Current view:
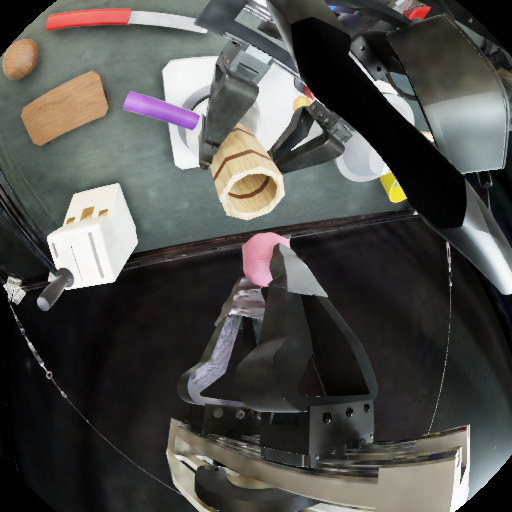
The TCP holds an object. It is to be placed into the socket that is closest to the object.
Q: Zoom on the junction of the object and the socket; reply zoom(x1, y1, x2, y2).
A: zoom(200, 130, 380, 310)
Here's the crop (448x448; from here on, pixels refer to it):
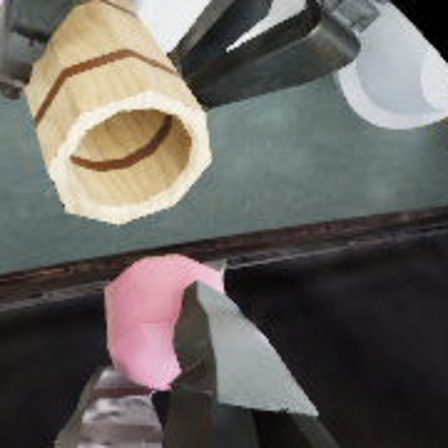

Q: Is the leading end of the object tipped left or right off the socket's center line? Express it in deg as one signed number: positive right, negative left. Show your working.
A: Leading end at (162, 279)
20 mm back along its center line: (171, 351)
If it were straight, that would be at (189, 347)
The difference has a component of 18.3 px left
At about 4.45 px/mm, that's 18.3 / 4.45 = 4.1 mm
Its back end leans asin(4.1 / 20) = 12° that way, so its leading end points right
So: 12

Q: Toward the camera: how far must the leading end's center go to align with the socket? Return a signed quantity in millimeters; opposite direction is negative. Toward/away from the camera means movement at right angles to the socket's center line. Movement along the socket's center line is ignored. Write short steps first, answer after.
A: Leading end at (162, 279), socket at (133, 164)
Gap along the axis ≈ 29.4 mm
Pushed straight in, it lands at (129, 197)
Its miss has a component of 29.3 px away from the camera
Scale that way ≈ 2.62 px/mm
Offset = 29.3 / 2.62 = 11.2 mm
So: 11.2
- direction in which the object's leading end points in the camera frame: [-0.07, -0.83, 0.55]
